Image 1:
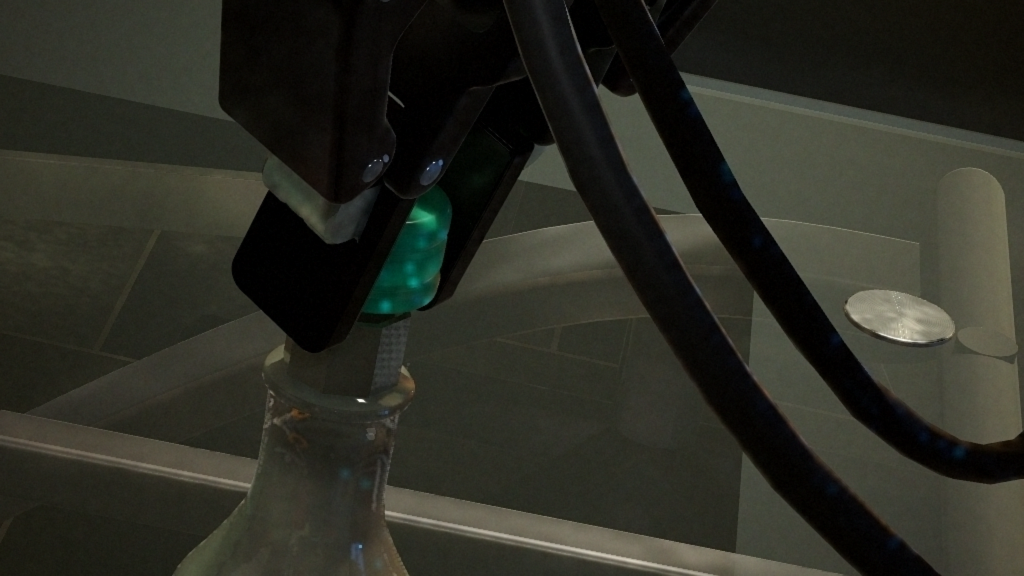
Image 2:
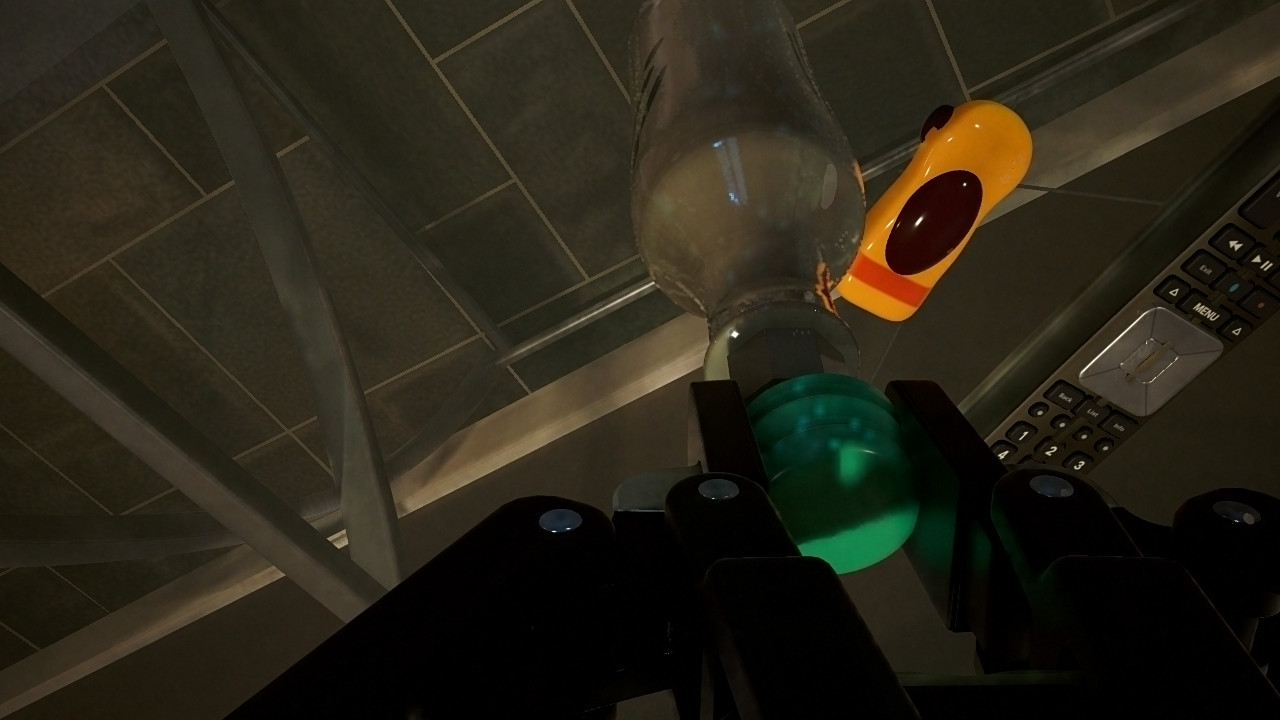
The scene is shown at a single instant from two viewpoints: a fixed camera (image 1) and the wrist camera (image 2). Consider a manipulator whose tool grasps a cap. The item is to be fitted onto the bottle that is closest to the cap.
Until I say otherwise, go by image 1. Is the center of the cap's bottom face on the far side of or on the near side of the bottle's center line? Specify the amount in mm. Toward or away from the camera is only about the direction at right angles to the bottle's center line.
Near side, 3 mm
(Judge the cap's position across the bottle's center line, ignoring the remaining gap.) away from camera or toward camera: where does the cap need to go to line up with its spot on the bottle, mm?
away from camera, 3 mm
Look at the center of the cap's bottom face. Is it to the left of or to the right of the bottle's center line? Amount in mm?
Right, 1 mm
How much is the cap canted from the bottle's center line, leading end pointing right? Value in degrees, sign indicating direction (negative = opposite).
-1
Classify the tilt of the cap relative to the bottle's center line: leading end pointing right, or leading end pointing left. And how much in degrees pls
Left, 1°
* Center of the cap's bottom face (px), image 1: [361, 278]
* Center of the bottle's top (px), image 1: [353, 299]
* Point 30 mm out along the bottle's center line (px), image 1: [382, 141]
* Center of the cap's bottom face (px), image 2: [814, 439]
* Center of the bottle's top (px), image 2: [793, 427]
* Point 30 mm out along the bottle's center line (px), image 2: [822, 571]
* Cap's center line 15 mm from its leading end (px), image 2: [830, 507]
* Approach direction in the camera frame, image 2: [-0.02, -0.60, 0.80]
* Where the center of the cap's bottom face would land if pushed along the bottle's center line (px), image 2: [809, 415]
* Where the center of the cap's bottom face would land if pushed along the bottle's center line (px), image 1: [356, 308]
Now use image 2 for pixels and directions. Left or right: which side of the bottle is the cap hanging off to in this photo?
right
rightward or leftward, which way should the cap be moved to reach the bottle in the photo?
leftward
